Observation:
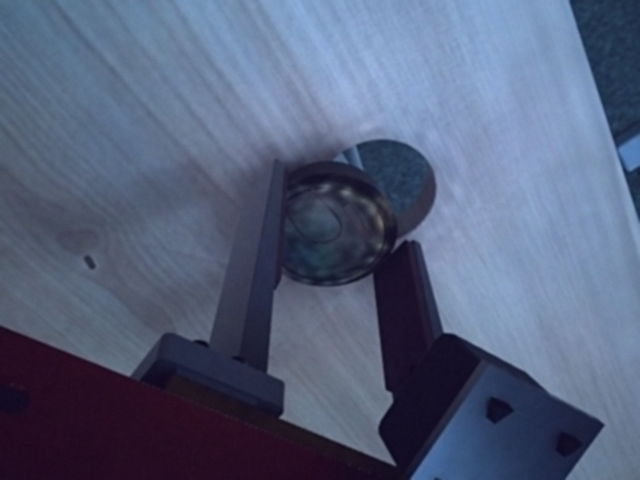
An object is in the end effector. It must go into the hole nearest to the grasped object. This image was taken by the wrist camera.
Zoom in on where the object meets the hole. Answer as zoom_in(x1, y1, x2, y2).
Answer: zoom_in(210, 80, 540, 410)
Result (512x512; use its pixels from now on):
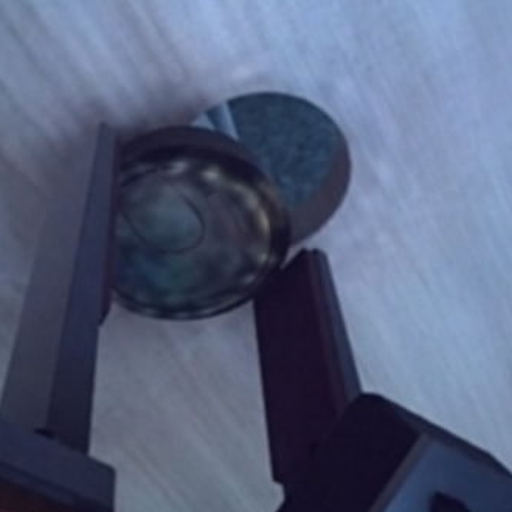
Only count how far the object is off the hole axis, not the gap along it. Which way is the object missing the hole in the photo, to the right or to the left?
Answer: It's missing it to the left.
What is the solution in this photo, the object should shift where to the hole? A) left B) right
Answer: B
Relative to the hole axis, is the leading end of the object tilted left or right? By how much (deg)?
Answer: right, 4.8°
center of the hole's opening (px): (259, 178)
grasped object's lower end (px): (182, 202)
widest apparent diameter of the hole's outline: 187 px
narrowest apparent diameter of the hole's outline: 159 px
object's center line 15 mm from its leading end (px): (183, 241)
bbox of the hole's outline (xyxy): [167, 93, 349, 255]
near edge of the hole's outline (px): (241, 95)
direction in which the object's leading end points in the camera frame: [-0.01, -0.62, 0.79]
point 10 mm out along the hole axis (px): (265, 200)
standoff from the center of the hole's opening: 6.6 mm
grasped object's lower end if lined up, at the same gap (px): (263, 192)
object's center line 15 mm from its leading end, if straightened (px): (188, 237)
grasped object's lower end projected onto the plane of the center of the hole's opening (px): (180, 189)
